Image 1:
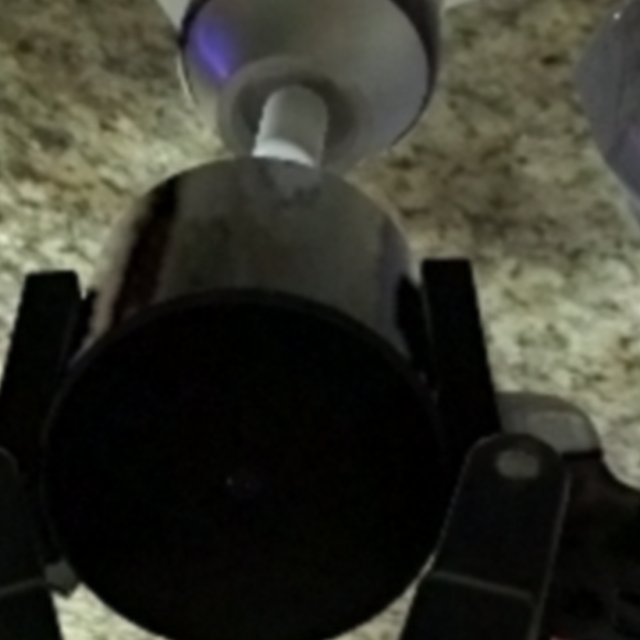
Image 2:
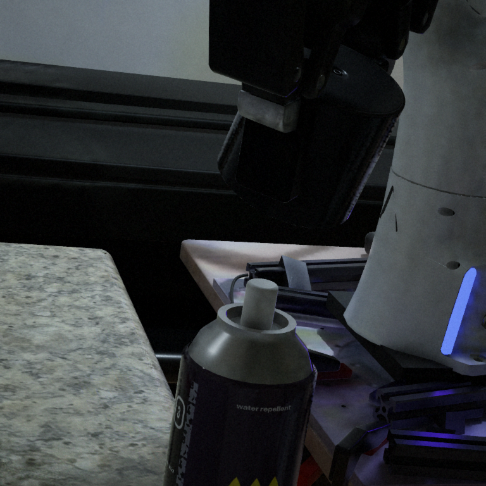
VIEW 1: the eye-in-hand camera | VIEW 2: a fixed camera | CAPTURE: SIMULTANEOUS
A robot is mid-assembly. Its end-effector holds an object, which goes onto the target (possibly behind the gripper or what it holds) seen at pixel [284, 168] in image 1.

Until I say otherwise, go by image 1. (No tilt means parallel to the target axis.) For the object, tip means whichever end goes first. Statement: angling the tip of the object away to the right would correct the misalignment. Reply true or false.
true
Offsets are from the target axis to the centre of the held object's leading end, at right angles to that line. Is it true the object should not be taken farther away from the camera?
No
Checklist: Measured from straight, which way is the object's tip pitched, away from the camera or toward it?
The tip is pitched 20.2° away from the camera.
